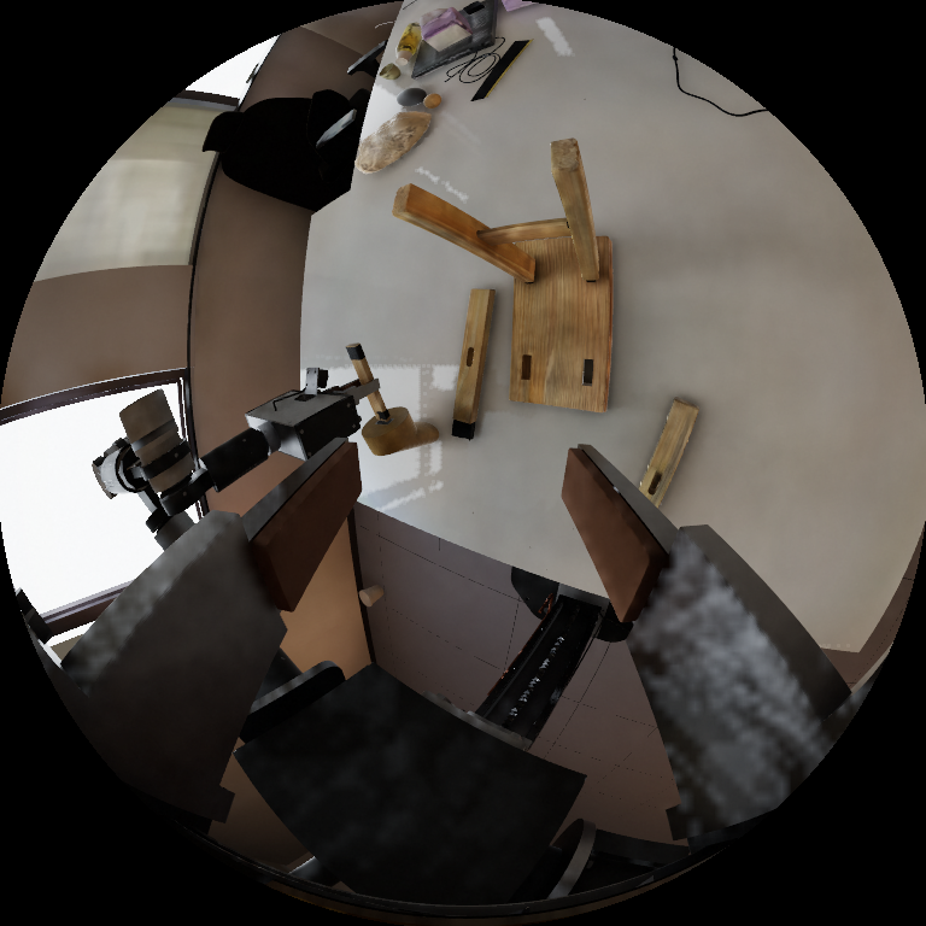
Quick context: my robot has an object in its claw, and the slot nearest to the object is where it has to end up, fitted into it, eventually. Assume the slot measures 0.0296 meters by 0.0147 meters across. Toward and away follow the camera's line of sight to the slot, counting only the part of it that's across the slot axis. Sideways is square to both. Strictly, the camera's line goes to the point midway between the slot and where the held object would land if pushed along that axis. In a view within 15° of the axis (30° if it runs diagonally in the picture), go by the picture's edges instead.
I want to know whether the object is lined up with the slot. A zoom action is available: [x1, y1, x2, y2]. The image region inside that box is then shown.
[300, 320, 430, 450]
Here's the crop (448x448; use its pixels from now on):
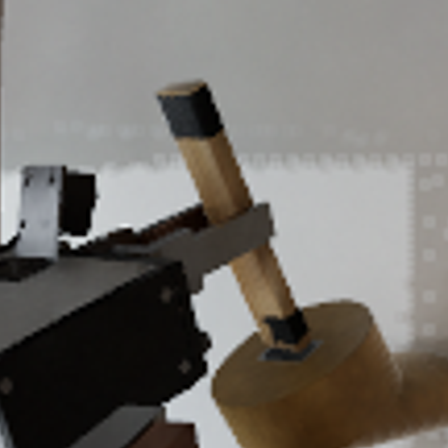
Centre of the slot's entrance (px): (289, 350)
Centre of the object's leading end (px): (288, 343)
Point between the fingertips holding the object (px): (239, 218)
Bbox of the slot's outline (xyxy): [263, 341, 317, 361]
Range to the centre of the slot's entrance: 52.5 cm
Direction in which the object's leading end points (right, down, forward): [0.20, 0.70, 0.69]
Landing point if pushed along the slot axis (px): (291, 348)
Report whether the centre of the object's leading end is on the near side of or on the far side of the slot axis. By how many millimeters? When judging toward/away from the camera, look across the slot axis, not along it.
Unclear from this view: probably between 6.0 mm to the near side and 14.0 mm to the far side. A closer look or another angle would help.
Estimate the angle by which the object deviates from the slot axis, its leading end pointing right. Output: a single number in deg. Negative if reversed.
-3.3
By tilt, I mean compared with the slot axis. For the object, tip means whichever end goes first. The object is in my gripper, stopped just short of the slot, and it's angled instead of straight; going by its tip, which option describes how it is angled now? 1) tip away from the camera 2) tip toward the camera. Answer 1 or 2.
1
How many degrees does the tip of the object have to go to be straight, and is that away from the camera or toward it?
7.5°, toward the camera
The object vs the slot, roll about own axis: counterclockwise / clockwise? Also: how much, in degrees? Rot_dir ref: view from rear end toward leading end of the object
Can't tell exactly from this view: probably between 27.0 deg clockwise and 8.0 deg counterclockwise. A closer look or another angle would help.
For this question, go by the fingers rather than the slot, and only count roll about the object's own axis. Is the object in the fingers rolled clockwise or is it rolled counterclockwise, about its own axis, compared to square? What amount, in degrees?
Hard to tell from this view: somewhere between 16.0 deg clockwise and 20.0 deg counterclockwise. I'd look again from closer, or from another side.
